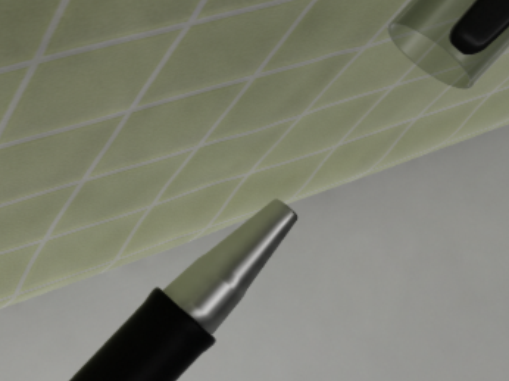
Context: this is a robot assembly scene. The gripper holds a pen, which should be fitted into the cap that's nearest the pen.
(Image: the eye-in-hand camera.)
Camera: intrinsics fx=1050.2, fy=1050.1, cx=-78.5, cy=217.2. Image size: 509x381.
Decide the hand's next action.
Shift the pen 7.5 mm toward the camera. Then push it straight in.
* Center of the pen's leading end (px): [287, 207]
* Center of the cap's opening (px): [428, 56]
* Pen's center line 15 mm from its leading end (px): [189, 310]
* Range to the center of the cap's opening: 11.4 cm
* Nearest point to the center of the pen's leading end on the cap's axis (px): [293, 200]
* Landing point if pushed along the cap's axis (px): [413, 72]
